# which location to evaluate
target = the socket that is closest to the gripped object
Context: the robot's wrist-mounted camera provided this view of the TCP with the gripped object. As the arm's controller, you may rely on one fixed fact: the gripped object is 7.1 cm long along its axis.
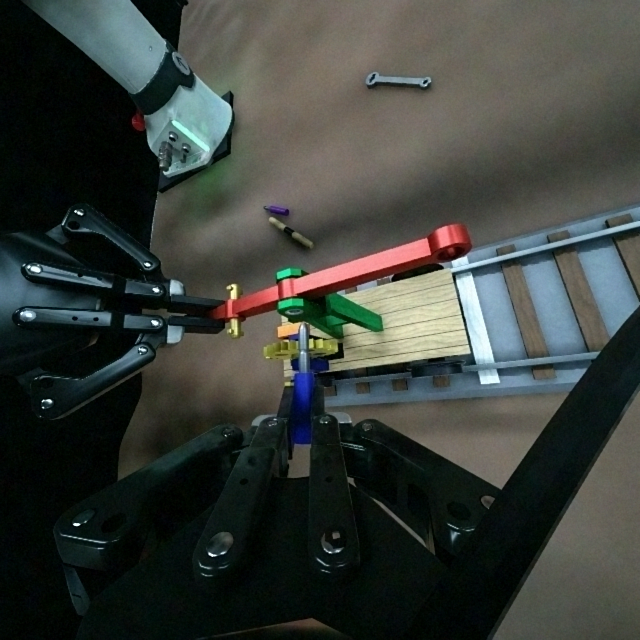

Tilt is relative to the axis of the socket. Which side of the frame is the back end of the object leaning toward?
Left
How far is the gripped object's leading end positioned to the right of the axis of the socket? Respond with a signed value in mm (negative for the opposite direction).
5.4
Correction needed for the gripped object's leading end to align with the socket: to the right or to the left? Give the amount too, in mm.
left, 5.4 mm
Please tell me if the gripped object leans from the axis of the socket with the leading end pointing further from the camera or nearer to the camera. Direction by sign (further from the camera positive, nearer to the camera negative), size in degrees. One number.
-1.2
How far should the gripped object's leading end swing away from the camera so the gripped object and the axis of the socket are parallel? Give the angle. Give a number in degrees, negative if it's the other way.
1.2
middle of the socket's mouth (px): x=294, y=311
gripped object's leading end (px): x=303, y=324
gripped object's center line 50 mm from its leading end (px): x=304, y=404
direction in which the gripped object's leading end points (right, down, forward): [-0.03, -0.97, 0.25]
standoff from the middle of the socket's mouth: 8.2 mm
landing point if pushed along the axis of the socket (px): x=302, y=312
